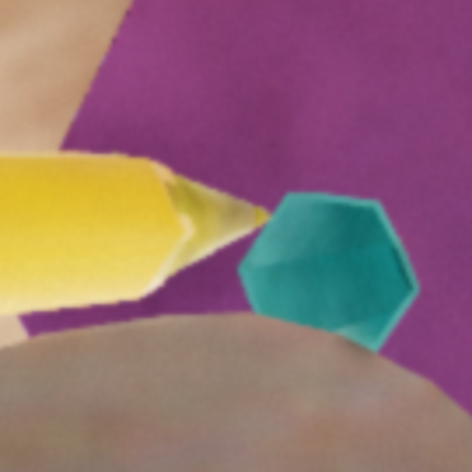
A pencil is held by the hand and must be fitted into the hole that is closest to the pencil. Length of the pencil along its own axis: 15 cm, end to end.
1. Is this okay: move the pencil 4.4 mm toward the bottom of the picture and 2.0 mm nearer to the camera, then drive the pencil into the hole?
No. Swing the pencil's rear end 8 degrees nearer to the camera, pivoting on its leading end. Then make that move, and guide it straight in.
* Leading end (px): (268, 216)
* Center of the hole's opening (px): (326, 278)
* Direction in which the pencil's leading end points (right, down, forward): [0.60, 0.01, 0.80]
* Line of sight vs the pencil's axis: 26 degrees
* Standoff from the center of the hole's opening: 2.7 mm
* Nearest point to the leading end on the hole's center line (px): (313, 281)
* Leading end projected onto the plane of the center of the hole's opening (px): (282, 214)
